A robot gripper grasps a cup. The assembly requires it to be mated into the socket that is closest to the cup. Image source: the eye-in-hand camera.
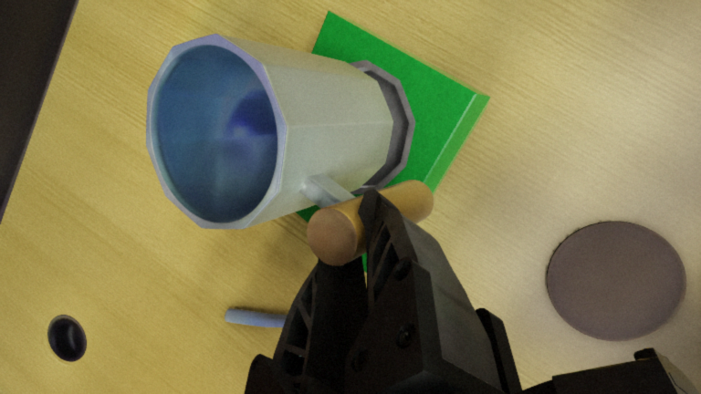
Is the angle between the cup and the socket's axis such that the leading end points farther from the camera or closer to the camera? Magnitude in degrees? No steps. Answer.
Farther, 4 deg

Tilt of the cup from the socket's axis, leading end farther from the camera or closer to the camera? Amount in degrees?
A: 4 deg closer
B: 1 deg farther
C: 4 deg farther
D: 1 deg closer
C

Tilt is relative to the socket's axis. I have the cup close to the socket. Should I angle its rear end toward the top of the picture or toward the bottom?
Top

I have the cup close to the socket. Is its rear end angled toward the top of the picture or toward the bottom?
Bottom

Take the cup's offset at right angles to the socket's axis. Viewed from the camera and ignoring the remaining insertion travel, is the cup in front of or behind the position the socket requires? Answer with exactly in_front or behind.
in_front

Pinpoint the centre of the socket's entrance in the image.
(353, 129)

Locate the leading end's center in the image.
(334, 128)

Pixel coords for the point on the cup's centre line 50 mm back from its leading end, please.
(285, 132)

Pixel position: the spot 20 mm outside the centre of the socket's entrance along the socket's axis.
(337, 129)

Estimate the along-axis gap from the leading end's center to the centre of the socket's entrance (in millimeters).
39.5 mm

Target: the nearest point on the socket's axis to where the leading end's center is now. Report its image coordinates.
(320, 129)

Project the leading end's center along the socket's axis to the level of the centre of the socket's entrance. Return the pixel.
(366, 128)

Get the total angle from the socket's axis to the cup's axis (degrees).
4 deg
